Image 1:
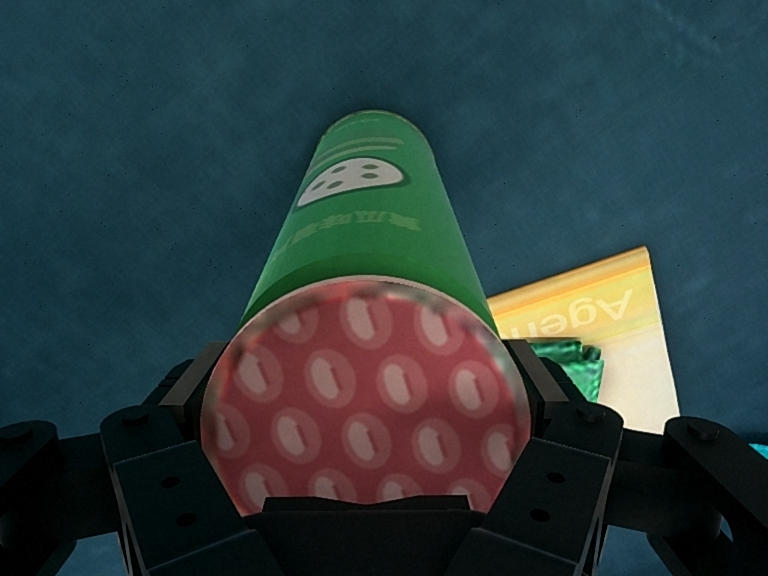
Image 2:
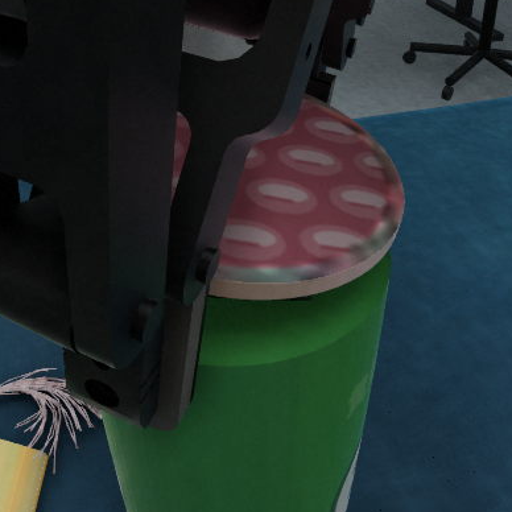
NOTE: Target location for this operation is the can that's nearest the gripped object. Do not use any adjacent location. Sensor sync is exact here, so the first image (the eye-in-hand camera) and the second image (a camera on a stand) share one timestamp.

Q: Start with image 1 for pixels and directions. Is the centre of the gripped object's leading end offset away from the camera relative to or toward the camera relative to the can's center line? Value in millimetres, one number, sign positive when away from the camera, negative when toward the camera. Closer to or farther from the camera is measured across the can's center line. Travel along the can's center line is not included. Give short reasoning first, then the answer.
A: Image 1: leading end at (366, 431), can at (368, 381)
Image 2: leading end at (228, 169), can at (229, 244)
Let g be the gap along the axis, d the offset away from image 1's camera, and s the offset to the right in image 1
s ≈ -0.2 mm
In image 1 it looks 10.7 mm out along the axis: 0.55 g + 0.83 d = 10.7
In image 2 it looks 14.8 mm out along the axis: 0.79 g + 0.23 d - 0.57 s = 14.8
Solving: g = 18.4 mm, d = 0.7 mm
Answer: 0.7
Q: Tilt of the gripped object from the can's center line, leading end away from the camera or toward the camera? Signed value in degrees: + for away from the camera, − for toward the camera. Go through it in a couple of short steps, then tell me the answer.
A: If it were straight, the gripped object would be seen about 39° from end-on
It's seen about 28° from end-on
Its rear end leans 39 - 28 = 11° toward the camera, so its leading end points away from the camera
Answer: 11
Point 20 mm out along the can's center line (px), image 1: (368, 434)
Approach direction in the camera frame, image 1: [-0.03, -0.41, 0.91]
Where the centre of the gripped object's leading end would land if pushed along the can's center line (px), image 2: (228, 243)
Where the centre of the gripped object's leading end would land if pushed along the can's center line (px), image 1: (367, 383)
